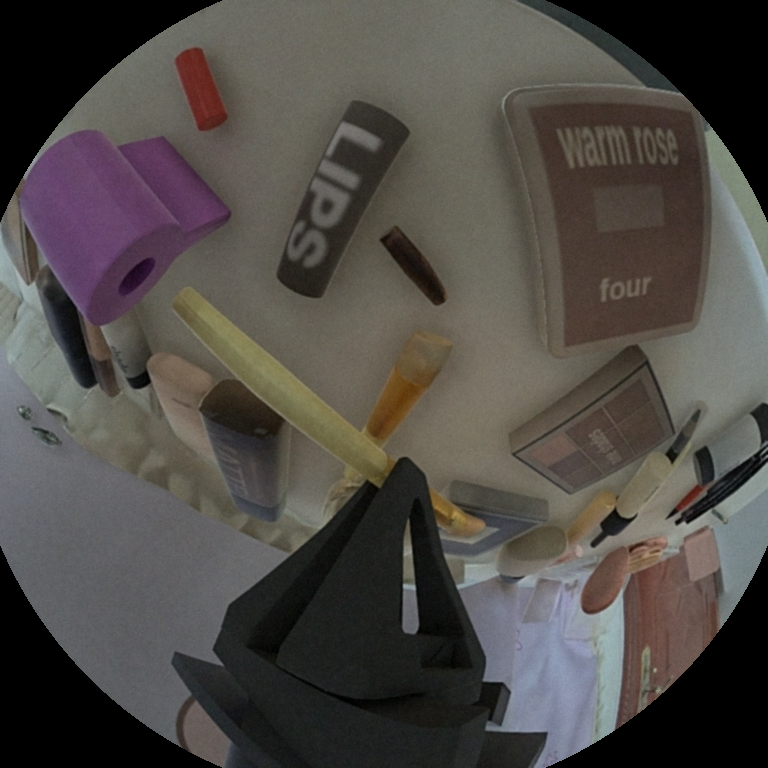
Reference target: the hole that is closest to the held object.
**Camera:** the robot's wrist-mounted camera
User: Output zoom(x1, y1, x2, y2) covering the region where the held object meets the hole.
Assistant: zoom(30, 160, 260, 390)
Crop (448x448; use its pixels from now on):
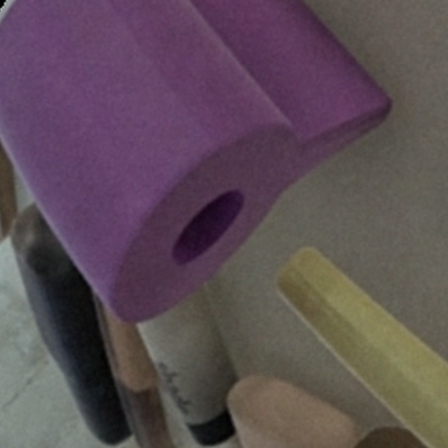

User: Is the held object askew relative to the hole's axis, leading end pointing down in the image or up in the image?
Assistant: down

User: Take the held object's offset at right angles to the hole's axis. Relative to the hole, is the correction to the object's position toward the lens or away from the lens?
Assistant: Toward the lens

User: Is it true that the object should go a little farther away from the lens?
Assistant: No

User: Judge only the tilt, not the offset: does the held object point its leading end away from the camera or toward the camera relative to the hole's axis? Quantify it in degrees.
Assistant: toward, 2°

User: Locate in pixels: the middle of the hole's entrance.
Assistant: (208, 227)

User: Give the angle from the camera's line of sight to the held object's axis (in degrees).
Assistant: 78°

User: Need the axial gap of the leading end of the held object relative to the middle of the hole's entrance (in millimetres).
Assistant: 11.2 mm

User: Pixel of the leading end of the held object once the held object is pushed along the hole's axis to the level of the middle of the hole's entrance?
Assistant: (240, 207)

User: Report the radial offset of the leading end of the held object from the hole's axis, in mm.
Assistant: 5.7 mm
